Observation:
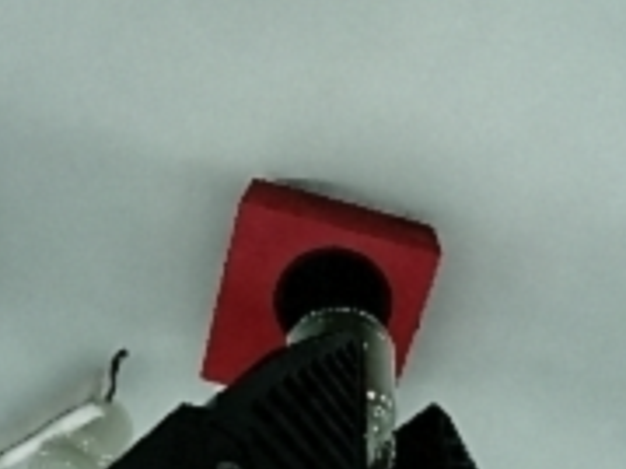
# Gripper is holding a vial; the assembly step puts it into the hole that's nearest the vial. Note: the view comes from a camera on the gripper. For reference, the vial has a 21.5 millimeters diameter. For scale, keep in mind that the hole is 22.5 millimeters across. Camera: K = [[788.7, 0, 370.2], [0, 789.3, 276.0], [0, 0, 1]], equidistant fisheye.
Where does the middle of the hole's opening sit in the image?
(332, 303)
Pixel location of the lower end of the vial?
(339, 351)
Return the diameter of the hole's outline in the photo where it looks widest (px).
104
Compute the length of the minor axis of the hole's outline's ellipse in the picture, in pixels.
96
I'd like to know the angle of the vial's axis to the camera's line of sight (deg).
39
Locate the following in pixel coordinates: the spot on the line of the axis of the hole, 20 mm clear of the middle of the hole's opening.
(329, 341)
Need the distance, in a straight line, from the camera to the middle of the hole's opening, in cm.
17.0 cm
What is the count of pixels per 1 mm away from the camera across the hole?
4.3
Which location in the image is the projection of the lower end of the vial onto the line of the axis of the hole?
(330, 335)
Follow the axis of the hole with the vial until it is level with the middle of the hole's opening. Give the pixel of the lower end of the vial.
(341, 318)
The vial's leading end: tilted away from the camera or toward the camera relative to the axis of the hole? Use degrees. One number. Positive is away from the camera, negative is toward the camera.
-13
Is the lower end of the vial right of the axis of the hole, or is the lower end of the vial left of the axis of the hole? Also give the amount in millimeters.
2 mm right
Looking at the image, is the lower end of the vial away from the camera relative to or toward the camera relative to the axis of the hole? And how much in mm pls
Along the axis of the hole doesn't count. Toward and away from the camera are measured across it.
3 mm away
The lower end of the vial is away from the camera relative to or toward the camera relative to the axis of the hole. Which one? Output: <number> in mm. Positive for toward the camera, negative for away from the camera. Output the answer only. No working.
-3
